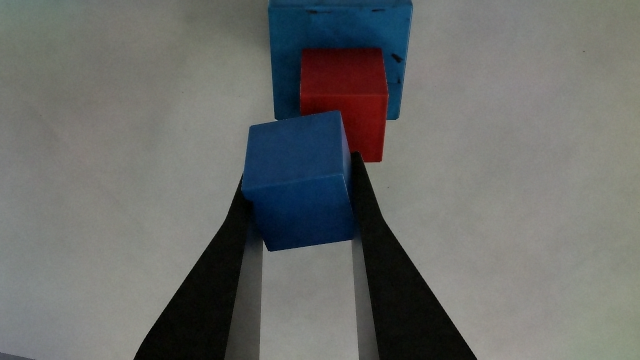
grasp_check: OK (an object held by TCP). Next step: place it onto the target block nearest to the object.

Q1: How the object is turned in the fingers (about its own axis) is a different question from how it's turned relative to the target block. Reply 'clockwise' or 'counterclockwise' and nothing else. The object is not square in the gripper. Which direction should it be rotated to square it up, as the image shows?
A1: clockwise

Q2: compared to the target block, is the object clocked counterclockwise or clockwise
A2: counterclockwise

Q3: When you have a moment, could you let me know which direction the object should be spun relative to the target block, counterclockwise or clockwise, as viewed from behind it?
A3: Clockwise

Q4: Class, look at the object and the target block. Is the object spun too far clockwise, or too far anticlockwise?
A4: anticlockwise

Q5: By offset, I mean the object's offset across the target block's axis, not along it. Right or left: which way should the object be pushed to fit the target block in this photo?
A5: It should be pushed to the right.

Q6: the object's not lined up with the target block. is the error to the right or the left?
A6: to the left

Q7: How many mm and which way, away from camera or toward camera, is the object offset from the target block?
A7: 1 mm away from the camera.

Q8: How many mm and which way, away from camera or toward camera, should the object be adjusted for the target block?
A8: 1 mm toward the camera.
